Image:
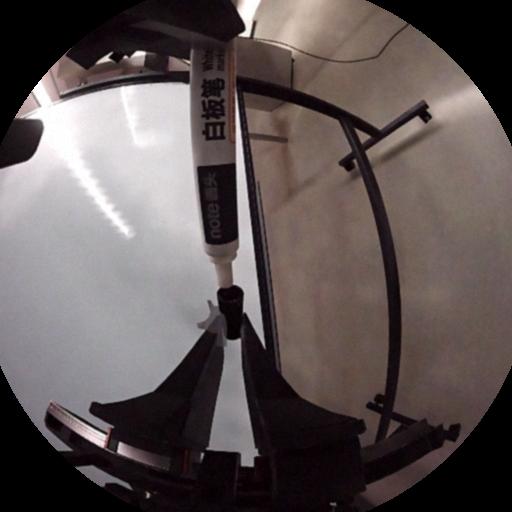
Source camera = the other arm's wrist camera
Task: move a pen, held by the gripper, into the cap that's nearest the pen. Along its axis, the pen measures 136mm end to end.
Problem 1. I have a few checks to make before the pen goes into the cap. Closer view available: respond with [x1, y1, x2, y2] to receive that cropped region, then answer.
[170, 230, 270, 330]
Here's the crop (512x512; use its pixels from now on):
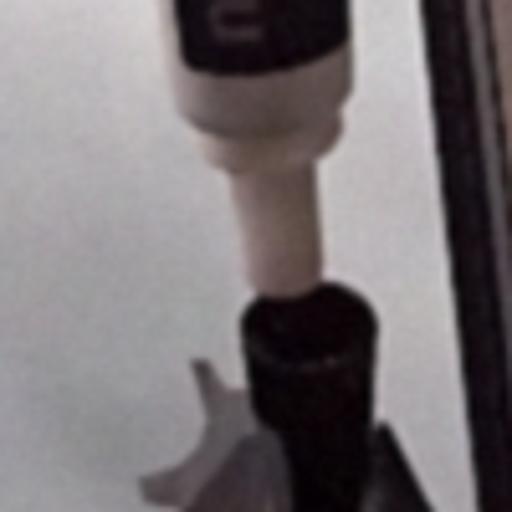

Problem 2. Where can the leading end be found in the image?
[292, 333]

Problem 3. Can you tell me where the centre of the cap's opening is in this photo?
[308, 322]

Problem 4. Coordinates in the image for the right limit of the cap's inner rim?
[366, 319]

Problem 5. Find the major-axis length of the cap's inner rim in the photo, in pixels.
115 px

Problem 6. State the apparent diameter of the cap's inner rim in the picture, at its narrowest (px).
78 px

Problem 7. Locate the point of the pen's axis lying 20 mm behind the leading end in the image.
[271, 159]

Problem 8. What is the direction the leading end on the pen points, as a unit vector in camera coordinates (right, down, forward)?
[0.00, 0.85, 0.53]

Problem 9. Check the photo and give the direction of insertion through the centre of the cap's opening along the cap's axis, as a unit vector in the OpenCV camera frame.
[-0.05, 0.85, 0.52]

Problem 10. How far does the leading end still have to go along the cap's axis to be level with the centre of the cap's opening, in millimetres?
3.3 mm

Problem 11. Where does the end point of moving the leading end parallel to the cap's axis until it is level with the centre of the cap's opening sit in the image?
[294, 357]

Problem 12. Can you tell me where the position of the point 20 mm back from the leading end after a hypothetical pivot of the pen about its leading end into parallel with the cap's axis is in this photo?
[284, 158]

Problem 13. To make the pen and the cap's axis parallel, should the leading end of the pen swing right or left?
left

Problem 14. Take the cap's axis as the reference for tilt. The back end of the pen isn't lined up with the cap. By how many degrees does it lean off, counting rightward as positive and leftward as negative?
-3°

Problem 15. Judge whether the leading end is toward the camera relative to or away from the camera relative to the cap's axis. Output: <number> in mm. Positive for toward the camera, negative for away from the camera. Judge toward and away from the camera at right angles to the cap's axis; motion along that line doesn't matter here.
5.0

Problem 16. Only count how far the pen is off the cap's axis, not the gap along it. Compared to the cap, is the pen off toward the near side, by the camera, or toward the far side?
Toward the near side, 5.0 mm.

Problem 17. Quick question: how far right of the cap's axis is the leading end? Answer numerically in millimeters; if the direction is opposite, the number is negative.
-1.6

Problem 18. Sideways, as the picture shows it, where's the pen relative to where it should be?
Too far left

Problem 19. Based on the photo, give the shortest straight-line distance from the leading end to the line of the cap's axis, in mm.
5.3 mm
